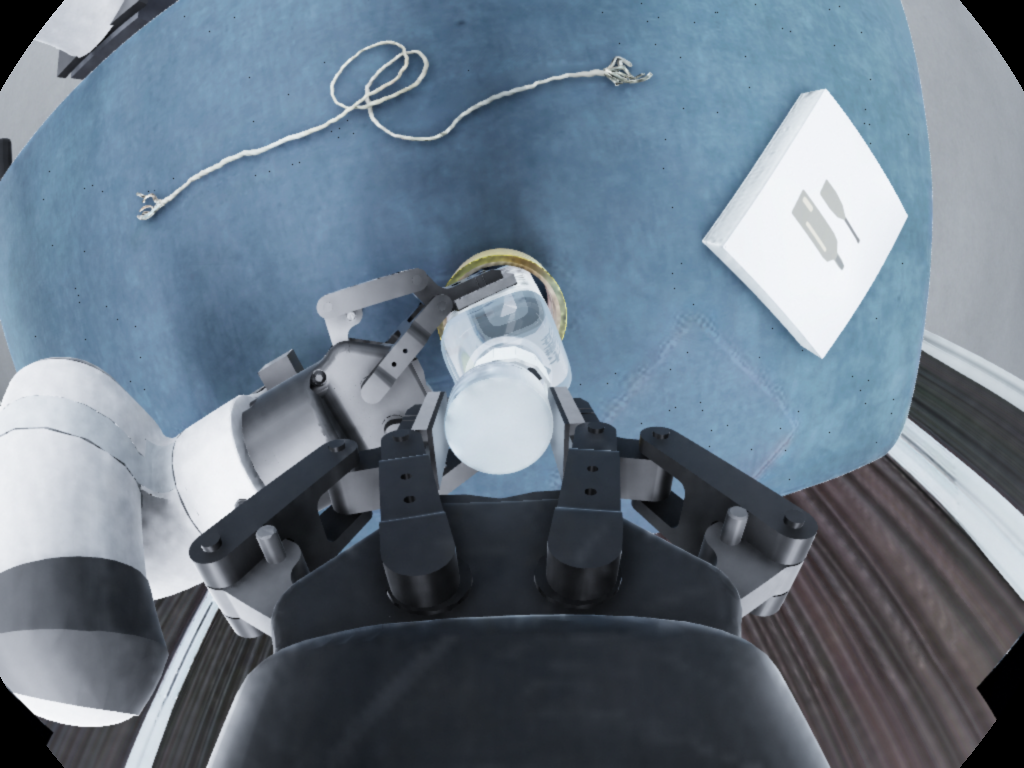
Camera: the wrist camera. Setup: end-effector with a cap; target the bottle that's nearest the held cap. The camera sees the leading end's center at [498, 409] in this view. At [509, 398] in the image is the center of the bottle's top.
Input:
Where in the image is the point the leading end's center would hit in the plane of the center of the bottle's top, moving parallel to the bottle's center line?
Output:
[498, 406]
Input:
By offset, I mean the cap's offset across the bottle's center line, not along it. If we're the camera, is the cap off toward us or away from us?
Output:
away from us
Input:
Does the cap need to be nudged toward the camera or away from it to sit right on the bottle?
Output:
Toward it
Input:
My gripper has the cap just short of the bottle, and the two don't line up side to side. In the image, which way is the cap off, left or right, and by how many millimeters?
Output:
Left, 4.7 mm
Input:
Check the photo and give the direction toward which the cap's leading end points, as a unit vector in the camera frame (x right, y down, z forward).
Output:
[-0.04, -0.33, 0.94]
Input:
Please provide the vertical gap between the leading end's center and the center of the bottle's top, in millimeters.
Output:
3.1 mm
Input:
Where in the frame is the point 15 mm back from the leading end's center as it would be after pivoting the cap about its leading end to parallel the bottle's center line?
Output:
[498, 428]
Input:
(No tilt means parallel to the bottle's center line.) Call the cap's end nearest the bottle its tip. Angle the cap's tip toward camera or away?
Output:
toward
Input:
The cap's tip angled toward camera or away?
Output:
away
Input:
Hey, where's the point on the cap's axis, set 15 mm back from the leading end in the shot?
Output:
[498, 425]
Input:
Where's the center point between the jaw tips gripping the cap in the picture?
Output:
[498, 417]
